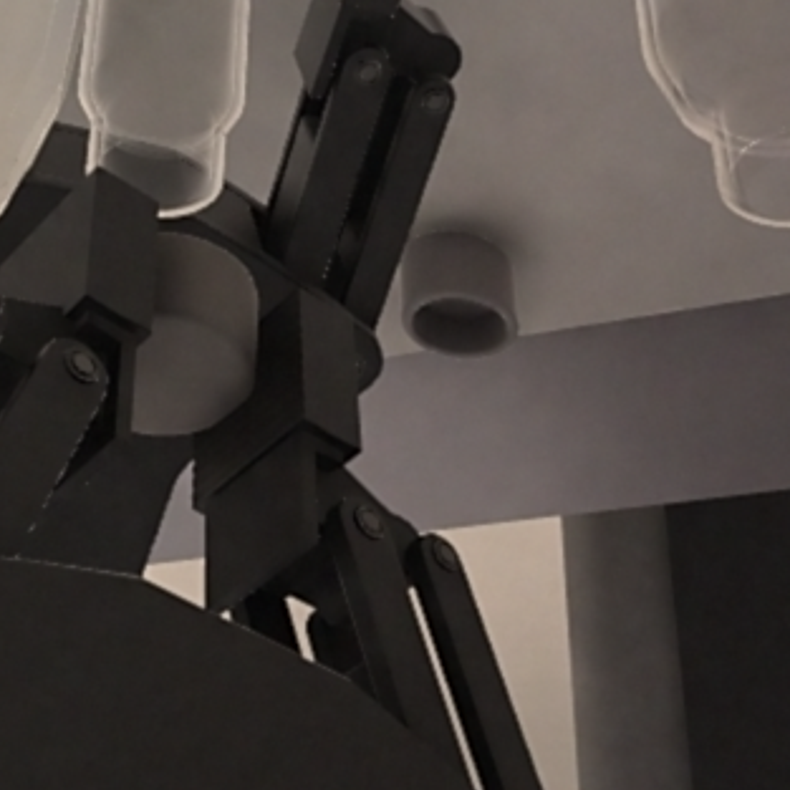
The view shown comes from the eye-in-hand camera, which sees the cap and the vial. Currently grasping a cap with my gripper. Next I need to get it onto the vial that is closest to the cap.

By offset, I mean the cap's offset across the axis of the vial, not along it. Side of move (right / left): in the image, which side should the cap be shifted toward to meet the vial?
Left
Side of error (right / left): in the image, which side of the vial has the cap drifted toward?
Right
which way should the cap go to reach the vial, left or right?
left
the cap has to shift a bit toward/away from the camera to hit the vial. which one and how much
away, 5.0 mm
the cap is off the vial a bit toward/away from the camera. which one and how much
toward, 5.0 mm
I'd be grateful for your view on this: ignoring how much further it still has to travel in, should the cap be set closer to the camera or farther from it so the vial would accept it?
farther
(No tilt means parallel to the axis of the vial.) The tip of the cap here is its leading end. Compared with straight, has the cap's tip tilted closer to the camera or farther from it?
Farther from the camera.
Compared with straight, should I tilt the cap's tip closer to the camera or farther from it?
Closer to the camera.
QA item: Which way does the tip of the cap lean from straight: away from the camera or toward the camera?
The tip leans 12° away from the camera.
